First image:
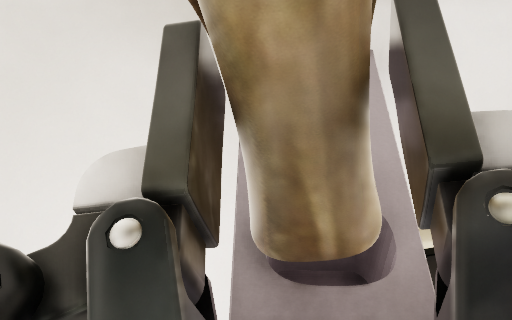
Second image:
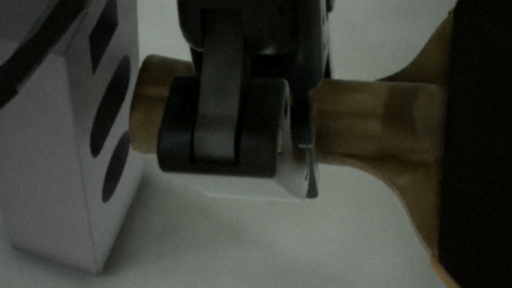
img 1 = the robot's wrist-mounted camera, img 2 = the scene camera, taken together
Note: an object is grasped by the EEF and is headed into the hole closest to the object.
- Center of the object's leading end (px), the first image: (315, 218)
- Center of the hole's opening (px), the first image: (329, 240)
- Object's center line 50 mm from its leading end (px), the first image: (296, 82)
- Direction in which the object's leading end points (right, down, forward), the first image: [0.15, 0.59, 0.79]
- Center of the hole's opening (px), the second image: (111, 106)
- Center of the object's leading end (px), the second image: (141, 104)
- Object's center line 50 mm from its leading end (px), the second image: (288, 117)
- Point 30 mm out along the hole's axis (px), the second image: (195, 133)
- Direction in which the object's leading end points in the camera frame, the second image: [-0.98, -0.10, 0.15]
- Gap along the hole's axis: 9 mm
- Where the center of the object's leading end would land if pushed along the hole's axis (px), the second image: (116, 96)
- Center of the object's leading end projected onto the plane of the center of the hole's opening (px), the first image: (312, 239)

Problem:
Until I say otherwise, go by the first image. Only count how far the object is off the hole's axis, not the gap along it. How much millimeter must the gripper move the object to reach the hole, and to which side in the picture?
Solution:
4 mm to the right

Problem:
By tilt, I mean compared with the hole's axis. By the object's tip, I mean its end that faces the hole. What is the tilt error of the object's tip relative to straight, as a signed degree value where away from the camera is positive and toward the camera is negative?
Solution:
+11°

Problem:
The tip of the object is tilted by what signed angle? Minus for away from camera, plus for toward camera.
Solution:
-11°

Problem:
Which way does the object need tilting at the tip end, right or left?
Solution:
Left

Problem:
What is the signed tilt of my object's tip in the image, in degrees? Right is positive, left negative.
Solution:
7°
